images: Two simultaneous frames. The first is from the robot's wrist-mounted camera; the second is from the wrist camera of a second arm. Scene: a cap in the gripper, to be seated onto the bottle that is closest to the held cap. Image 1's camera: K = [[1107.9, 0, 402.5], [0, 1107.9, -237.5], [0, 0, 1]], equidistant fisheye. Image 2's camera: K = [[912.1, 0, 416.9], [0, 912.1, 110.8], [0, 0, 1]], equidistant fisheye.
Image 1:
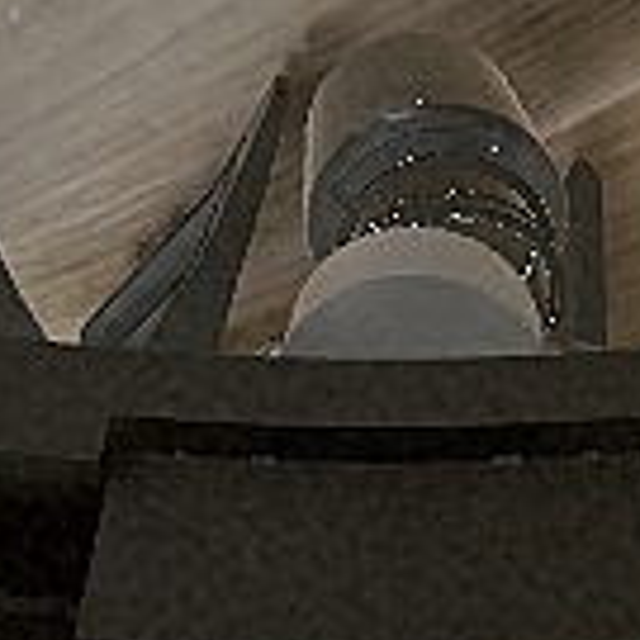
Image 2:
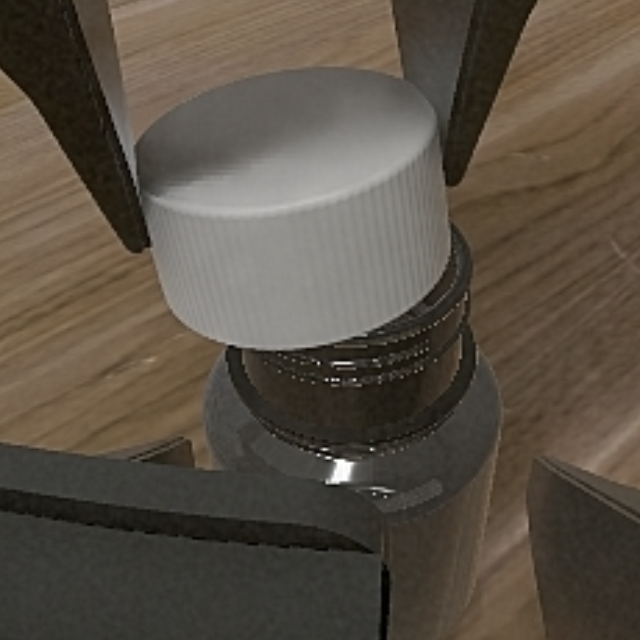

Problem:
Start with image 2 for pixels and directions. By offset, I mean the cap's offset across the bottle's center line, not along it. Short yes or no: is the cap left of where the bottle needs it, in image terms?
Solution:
Yes
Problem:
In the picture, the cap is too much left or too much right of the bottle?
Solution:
Too much left
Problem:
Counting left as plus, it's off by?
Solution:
6.0 mm
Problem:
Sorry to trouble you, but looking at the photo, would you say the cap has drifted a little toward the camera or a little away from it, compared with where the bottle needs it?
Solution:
toward
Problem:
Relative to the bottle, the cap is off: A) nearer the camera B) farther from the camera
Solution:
A
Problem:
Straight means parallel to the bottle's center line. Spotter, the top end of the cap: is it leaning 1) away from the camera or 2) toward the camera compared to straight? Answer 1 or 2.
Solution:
1
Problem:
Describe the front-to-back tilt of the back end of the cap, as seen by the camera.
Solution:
Leaning away from the camera
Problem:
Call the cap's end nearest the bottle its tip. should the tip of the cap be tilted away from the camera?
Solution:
yes
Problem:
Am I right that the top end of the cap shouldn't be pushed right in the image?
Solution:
No
